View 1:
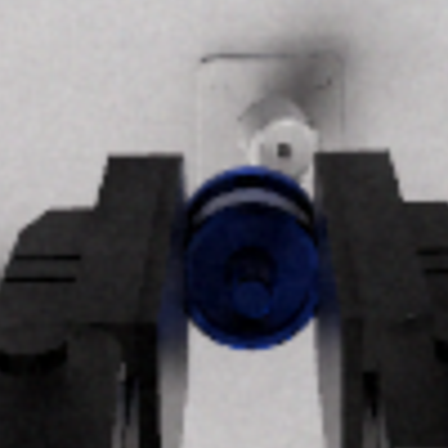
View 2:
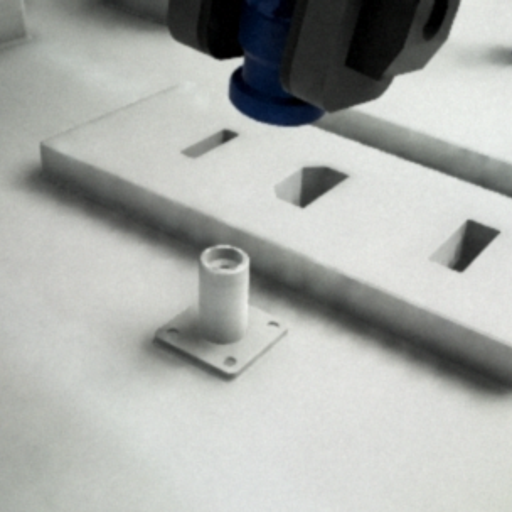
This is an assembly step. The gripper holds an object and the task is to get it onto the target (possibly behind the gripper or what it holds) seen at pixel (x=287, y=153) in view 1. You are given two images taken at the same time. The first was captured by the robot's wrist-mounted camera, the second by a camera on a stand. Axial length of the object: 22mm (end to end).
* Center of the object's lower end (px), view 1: (250, 239)
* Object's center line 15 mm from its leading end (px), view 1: (251, 278)
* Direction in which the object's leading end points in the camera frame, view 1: [-0.02, -0.01, 1.00]
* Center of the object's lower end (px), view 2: (277, 103)
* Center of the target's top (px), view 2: (224, 258)
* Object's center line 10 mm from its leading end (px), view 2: (286, 37)
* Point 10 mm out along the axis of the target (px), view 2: (225, 205)
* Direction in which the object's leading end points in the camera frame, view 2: [-0.19, 0.76, 0.63]
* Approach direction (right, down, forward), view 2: [-0.11, 0.80, 0.59]
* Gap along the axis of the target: 28.5 mm
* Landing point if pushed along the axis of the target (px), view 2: (268, 266)
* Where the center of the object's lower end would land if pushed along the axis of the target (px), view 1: (224, 179)
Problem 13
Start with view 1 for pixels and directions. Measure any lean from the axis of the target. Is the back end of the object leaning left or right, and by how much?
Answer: Left, 6°
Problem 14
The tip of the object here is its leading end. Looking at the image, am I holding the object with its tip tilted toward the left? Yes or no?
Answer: No
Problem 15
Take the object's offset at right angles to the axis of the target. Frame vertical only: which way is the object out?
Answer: Toward the bottom
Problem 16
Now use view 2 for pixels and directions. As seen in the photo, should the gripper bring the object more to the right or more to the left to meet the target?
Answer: It should bring it more to the left.
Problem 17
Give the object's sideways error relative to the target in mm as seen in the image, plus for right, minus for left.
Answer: +7.3 mm
